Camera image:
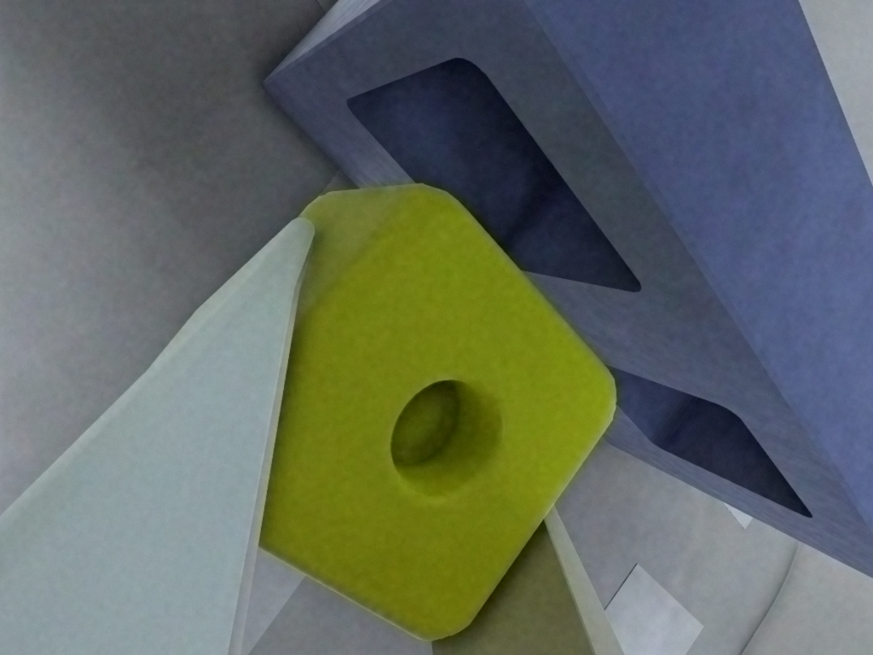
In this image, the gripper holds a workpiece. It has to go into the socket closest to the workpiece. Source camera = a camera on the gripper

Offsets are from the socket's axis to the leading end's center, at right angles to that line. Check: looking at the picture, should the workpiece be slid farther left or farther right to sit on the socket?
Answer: Farther left
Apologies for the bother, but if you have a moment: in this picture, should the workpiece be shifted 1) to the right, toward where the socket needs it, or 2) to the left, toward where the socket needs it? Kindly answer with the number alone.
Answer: 2
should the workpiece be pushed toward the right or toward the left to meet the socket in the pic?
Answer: toward the left
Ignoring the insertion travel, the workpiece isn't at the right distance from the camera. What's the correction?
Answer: Move it farther from the camera.
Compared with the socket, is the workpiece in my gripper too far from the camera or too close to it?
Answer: It's too close to the camera.
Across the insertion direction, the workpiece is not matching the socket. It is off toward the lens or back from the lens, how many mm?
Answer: Toward the lens, 4.2 mm.
